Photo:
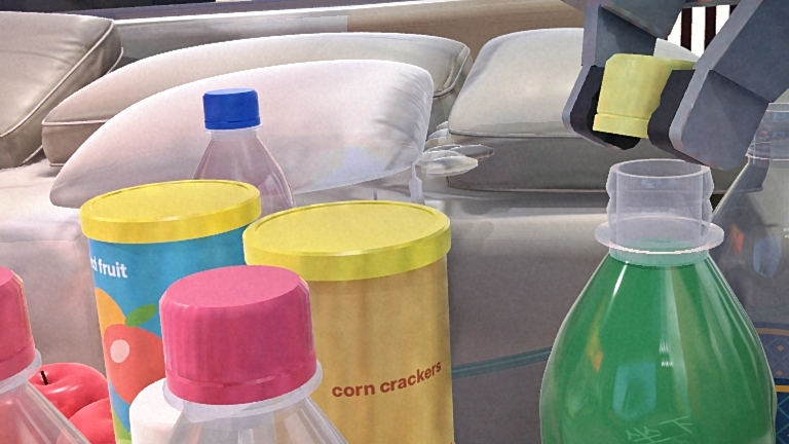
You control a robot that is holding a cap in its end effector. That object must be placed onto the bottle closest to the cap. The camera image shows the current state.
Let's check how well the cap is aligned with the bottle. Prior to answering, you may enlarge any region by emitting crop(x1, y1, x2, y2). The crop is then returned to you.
crop(549, 30, 789, 270)
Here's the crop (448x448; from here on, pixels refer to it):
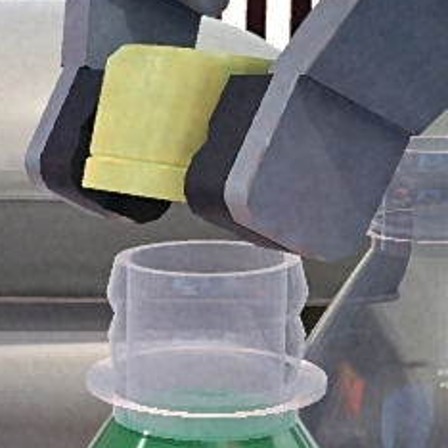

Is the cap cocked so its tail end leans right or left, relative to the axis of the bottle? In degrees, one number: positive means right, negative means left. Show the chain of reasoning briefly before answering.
Leading end at (197, 203)
10 mm back along its center line: (211, 130)
If it were straight, that would be at (198, 129)
The difference has a component of 12.7 px right
At about 7.74 px/mm, that's 12.7 / 7.74 = 1.6 mm
Its tail end leans asin(1.6 / 10) = 9° that way, so its leading end points left
=> 9

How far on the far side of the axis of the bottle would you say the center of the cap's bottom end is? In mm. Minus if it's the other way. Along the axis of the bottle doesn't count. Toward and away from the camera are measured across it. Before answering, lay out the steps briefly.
Leading end at (197, 203), bottle at (206, 257)
Gap along the axis ≈ 9.0 mm
Pushed straight on, it lands at (196, 268)
Its miss has a component of 11.2 px towards the camera
Scale that way ≈ 1.47 px/mm
Offset = 11.2 / 1.47 = 7.6 mm
=> -7.6

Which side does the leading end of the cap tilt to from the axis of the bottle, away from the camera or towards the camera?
towards

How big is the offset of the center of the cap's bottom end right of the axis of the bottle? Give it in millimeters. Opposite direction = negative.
-1.3

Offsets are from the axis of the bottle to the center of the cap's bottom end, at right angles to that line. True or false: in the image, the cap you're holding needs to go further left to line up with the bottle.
False
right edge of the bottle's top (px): (303, 257)
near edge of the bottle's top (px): (206, 276)
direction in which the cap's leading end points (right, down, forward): [-0.15, 0.98, 0.13]
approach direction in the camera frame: [0.05, 0.97, 0.25]
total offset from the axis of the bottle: 7.8 mm
